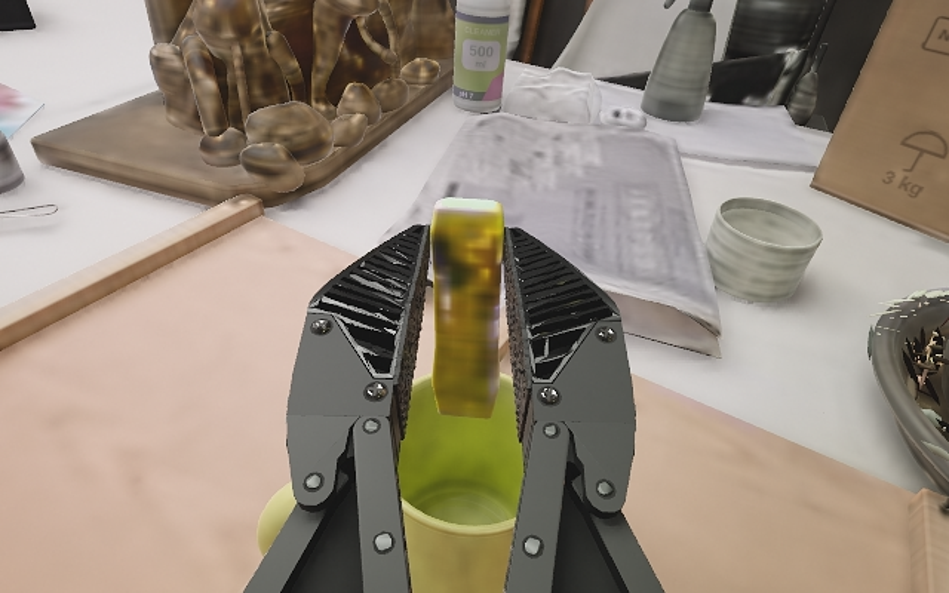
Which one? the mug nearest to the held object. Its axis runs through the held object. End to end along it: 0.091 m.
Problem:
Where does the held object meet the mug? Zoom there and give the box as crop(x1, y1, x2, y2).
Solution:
crop(200, 103, 690, 593)
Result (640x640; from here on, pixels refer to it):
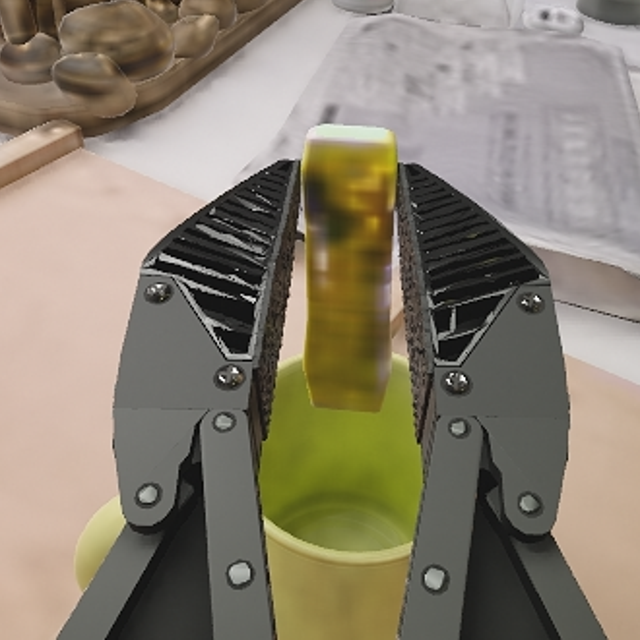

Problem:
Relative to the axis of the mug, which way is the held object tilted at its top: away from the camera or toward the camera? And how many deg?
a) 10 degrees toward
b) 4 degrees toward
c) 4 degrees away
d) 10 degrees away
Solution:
c

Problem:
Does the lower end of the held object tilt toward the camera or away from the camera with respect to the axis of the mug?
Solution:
toward

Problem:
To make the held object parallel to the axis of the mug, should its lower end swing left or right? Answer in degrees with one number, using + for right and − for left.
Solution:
-3

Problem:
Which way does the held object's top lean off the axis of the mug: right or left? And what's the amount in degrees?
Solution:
left, 3 degrees

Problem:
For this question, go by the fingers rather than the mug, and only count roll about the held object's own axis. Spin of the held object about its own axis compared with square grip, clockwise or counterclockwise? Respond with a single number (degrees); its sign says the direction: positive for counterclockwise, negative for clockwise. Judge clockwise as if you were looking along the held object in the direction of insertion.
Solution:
-6

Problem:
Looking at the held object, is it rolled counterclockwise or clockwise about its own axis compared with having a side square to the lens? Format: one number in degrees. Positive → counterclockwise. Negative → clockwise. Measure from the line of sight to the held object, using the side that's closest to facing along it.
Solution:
-6

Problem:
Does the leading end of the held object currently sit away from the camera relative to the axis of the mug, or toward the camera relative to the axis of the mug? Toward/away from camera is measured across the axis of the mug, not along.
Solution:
away

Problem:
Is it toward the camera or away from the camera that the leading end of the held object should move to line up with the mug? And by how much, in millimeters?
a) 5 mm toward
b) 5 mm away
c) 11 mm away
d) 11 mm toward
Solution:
d

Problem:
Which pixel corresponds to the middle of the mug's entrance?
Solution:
x=354, y=438

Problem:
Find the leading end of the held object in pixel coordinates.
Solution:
x=347, y=402

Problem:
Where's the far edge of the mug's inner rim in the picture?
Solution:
x=362, y=350

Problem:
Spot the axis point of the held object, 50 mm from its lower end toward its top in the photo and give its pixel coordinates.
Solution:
x=347, y=274

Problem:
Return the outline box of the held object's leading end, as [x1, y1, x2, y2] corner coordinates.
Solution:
[309, 389, 383, 416]

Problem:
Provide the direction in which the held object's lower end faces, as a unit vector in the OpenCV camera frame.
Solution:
[-0.01, 0.82, 0.57]

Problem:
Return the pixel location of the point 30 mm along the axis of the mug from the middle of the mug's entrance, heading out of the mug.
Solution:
x=361, y=371

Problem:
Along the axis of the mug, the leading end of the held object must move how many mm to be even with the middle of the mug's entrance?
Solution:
2 mm

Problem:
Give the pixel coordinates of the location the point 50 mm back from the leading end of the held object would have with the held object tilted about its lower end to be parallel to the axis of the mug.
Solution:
x=357, y=282
